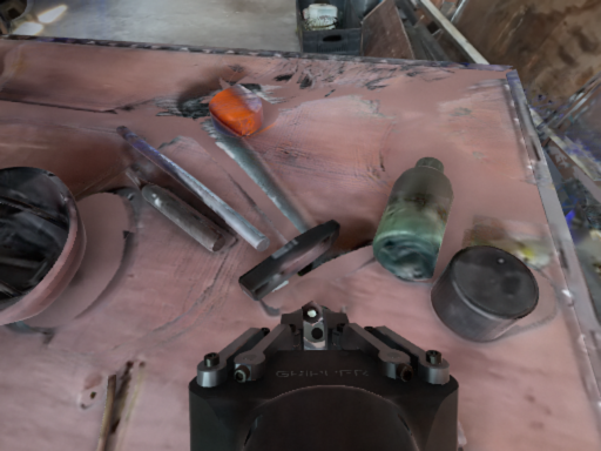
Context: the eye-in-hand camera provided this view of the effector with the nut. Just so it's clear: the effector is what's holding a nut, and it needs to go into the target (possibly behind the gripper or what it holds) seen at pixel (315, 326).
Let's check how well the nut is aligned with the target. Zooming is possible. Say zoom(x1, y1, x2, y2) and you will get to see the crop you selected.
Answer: zoom(280, 270, 400, 390)
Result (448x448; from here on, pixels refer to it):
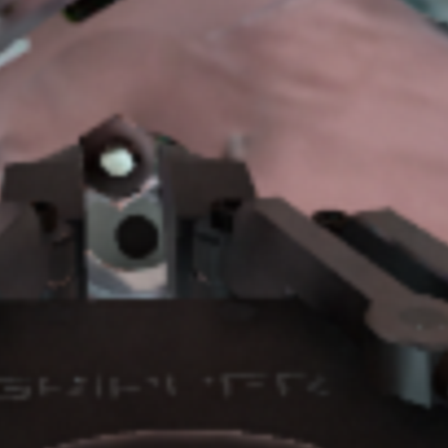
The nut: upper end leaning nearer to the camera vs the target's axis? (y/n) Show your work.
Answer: If it were straight, the nut would be seen about 22° from end-on
It's seen about 7° from end-on
Its upper end leans 22 - 7 = 15° nearer to the camera, so its lower end points further from the camera
Answer: Yes
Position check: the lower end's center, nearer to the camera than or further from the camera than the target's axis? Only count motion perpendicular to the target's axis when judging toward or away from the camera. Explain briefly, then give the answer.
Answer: Lower end at (117, 164), target at (131, 210)
Gap along the axis ≈ 33.9 mm
Pushed straight in, it lands at (112, 227)
Its miss has a component of 19.2 px nearer to the camera
Scale that way ≈ 4.7 px/mm
Offset = 19.2 / 4.7 = 4.1 mm
Answer: Nearer
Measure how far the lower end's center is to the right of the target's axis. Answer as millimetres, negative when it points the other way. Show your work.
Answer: Lower end at (117, 164), target at (131, 210)
Gap along the axis ≈ 33.9 mm
Pushed straight in, it lands at (112, 227)
Its miss has a component of 17.4 px to the left
Scale that way ≈ 4.78 px/mm
Offset = 17.4 / 4.78 = 3.6 mm
Answer: -3.6
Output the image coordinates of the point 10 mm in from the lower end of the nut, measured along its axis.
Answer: (118, 158)
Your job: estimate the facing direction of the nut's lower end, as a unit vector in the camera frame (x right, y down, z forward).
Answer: [0.01, 0.37, 0.93]
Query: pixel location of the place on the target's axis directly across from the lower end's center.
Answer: (138, 146)
